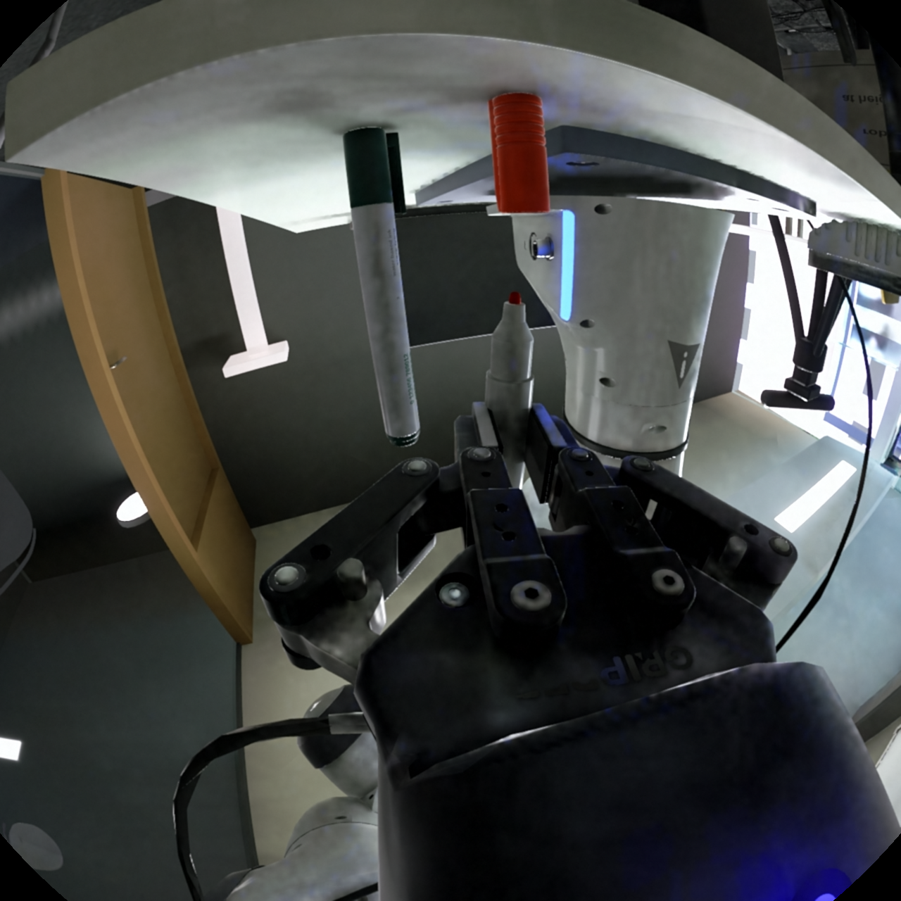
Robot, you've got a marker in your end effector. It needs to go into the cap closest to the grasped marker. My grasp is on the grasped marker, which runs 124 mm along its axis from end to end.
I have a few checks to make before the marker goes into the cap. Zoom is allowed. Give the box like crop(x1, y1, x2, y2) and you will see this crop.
crop(410, 190, 610, 390)
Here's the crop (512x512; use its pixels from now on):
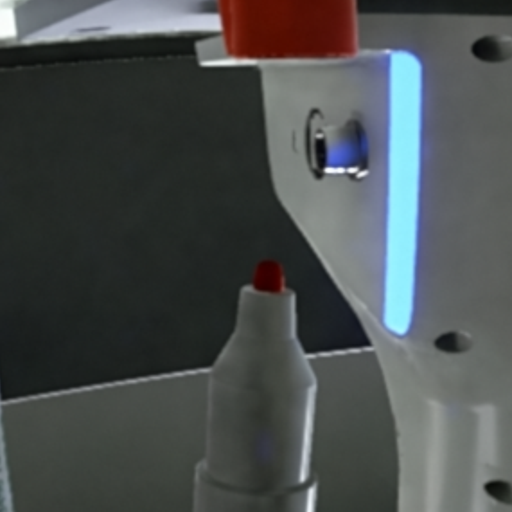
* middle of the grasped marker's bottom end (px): (269, 260)
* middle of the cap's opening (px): (294, 56)
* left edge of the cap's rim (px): (239, 58)
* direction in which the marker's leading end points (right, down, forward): [0.00, -0.84, -0.54]
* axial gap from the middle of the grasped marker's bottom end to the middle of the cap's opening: 27 mm
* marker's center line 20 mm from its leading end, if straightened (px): (276, 404)
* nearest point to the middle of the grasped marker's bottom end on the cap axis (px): (306, 249)
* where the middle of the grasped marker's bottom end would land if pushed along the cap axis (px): (255, 55)
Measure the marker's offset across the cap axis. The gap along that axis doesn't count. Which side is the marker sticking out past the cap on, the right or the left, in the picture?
left
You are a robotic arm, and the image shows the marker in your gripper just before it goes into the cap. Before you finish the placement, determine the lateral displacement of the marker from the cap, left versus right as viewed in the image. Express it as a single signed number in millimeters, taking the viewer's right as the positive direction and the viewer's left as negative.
-5 mm
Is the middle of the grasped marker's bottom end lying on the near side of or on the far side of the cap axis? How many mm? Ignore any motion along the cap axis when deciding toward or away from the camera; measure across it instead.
Hard to tell from this view: probably between 33 mm to the near side and 3 mm to the near side. I'd look again from closer, or from another side.
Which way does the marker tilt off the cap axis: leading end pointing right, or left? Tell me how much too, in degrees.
6° right
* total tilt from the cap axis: 6°
